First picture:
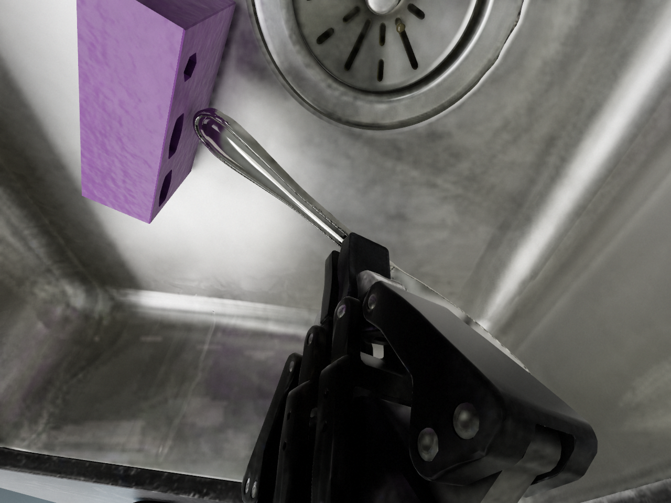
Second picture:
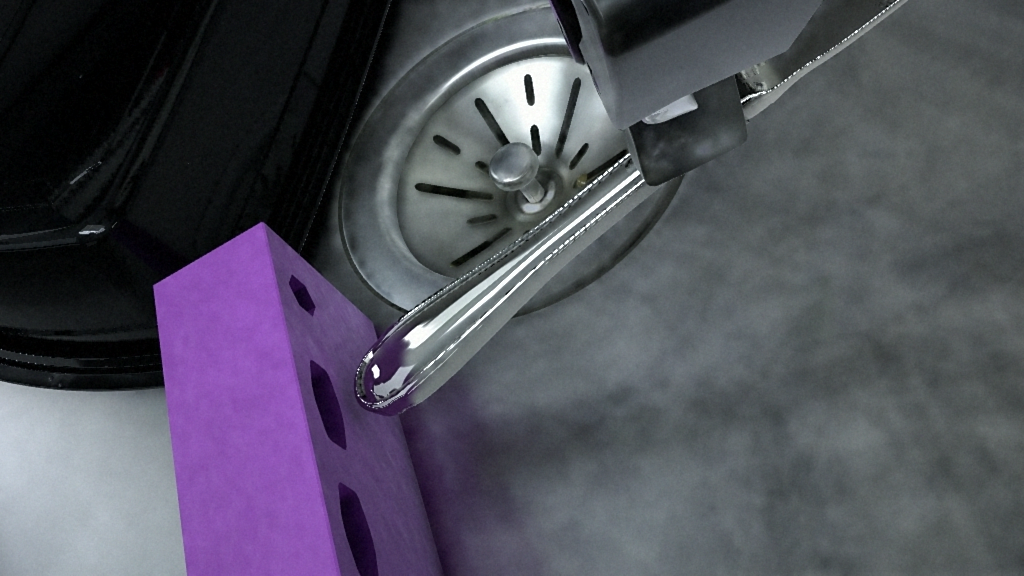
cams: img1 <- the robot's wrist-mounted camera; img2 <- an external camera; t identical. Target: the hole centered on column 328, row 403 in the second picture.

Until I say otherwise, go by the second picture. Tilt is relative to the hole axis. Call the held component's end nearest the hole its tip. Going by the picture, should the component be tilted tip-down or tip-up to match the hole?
tip-up
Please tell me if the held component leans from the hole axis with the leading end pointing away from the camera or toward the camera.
away
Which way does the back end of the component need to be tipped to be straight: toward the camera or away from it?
The back end needs to be tipped away from the camera.
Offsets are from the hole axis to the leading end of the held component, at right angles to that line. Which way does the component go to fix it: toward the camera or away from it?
Toward the camera, 14.5 mm.
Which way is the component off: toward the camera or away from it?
Away from the camera, 14.5 mm.
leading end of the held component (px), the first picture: [197, 116]
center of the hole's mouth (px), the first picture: [175, 136]
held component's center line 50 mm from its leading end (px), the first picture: [280, 184]
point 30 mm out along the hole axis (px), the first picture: [238, 168]
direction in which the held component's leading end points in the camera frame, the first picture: [-0.77, -0.63, -0.07]
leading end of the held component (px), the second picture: [363, 397]
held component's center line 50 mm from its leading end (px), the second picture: [511, 277]
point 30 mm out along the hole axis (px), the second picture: [441, 341]
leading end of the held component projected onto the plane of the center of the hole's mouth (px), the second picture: [352, 403]
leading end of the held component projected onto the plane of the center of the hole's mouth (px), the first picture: [190, 112]
